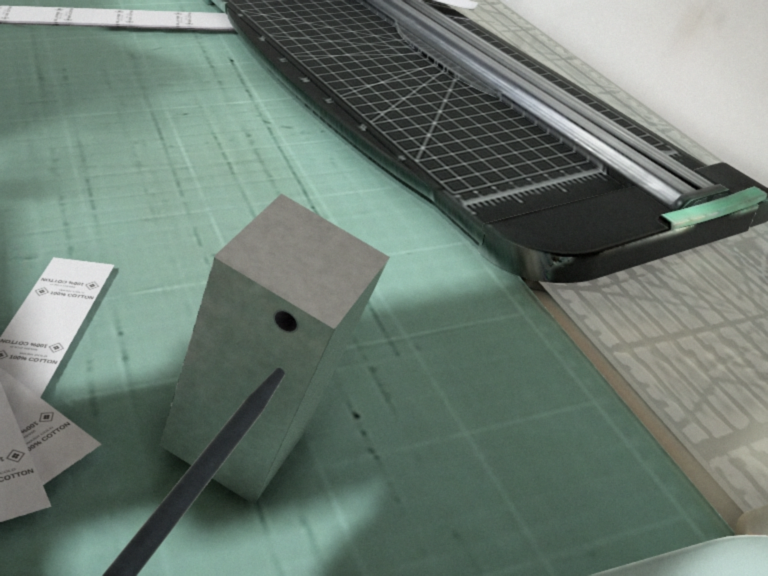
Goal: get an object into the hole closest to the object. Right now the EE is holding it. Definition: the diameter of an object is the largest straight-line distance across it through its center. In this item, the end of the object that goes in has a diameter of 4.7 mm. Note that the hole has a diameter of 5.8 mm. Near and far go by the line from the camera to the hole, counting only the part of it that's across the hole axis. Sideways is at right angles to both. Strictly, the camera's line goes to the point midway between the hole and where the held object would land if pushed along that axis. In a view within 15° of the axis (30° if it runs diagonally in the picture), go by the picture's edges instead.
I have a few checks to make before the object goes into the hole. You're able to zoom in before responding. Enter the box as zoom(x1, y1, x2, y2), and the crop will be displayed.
zoom(170, 310, 360, 500)
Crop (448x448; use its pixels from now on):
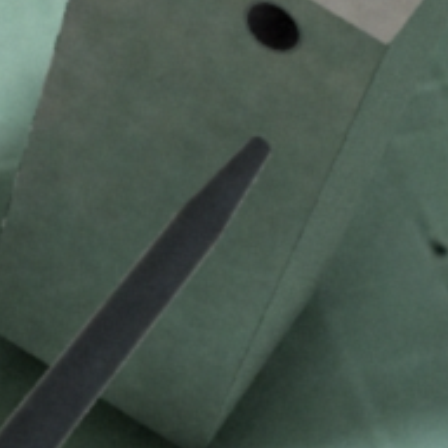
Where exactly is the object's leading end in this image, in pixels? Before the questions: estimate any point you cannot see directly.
[259, 146]
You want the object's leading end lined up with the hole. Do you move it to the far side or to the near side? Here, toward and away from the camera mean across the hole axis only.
near side
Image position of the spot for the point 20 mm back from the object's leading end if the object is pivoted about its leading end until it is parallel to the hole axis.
[150, 283]
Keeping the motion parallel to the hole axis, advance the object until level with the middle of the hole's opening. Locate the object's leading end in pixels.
[320, 71]
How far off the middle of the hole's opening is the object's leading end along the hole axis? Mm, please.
12.6 mm
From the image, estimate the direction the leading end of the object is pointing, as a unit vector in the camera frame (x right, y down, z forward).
[0.39, -0.53, 0.75]
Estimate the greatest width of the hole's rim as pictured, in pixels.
58
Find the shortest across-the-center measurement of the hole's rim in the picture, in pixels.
39
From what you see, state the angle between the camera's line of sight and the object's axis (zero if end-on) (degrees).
50
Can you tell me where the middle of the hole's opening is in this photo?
[272, 27]
